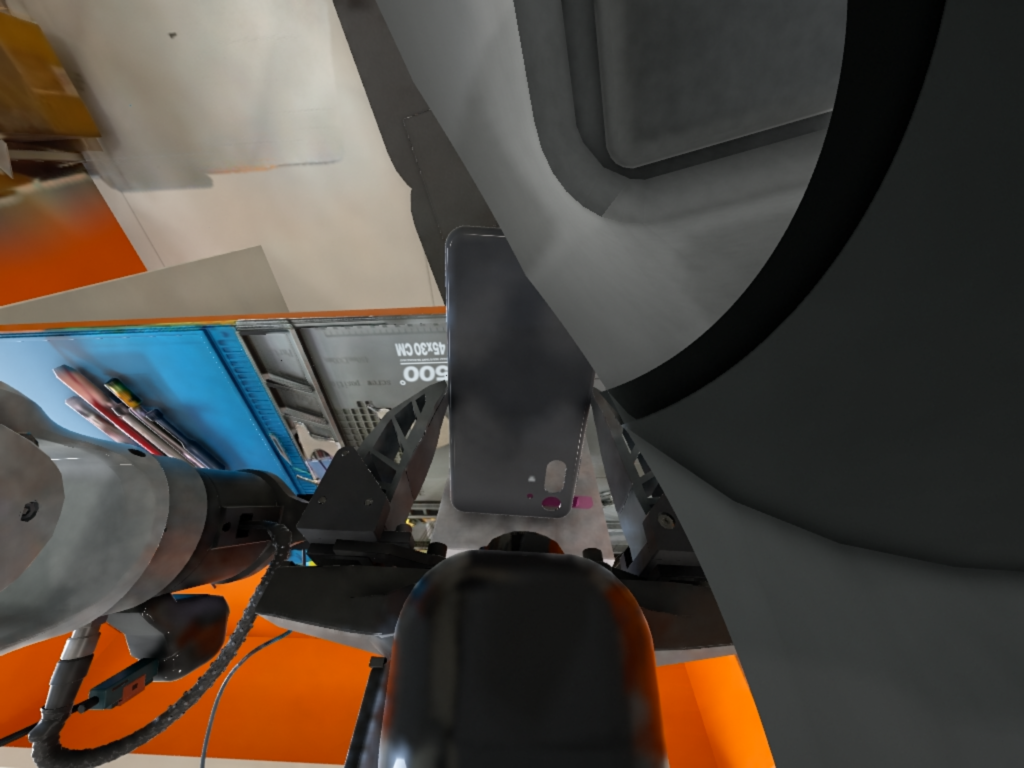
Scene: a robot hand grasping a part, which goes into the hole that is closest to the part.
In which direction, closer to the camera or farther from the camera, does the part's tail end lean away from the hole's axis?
farther
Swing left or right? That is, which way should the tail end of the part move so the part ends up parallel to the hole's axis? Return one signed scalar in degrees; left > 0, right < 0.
0
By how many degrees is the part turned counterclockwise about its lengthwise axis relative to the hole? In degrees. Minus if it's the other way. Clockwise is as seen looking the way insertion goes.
0
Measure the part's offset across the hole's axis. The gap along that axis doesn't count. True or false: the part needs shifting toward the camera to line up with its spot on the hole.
False
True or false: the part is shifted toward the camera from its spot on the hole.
True
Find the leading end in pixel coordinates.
(510, 513)
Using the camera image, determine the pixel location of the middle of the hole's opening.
(522, 498)
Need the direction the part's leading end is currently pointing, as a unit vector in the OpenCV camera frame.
[-0.06, 0.91, 0.41]
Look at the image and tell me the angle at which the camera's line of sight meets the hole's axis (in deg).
39°
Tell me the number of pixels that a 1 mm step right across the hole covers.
1.5
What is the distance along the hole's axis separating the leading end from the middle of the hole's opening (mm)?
2.4 mm
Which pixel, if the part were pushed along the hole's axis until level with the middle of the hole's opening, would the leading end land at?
(510, 515)
